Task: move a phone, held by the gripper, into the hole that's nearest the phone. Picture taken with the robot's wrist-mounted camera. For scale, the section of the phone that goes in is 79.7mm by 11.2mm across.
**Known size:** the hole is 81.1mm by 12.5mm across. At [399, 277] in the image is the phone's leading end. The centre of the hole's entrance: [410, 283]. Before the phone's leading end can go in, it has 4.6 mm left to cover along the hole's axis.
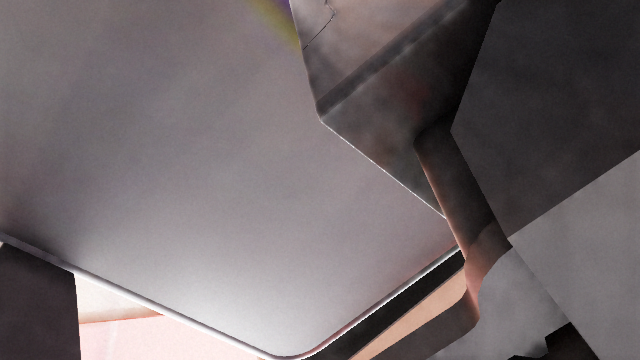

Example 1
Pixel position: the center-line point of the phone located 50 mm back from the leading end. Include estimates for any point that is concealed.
[265, 191]
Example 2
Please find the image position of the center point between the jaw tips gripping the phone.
[166, 104]
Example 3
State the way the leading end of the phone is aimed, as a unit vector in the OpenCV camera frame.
[0.65, 0.45, 0.61]
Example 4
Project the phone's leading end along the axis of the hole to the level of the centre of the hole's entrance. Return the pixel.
[410, 282]
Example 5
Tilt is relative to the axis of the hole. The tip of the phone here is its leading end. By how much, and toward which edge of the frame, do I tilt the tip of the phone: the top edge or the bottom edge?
4° toward the top edge
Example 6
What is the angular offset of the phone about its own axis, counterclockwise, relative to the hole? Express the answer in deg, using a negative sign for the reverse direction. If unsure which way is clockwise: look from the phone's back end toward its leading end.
-3
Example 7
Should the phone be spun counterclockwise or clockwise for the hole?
Counterclockwise
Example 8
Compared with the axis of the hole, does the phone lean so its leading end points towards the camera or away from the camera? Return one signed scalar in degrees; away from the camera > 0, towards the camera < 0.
-3
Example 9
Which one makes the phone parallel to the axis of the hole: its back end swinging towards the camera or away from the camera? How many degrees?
towards, 3°
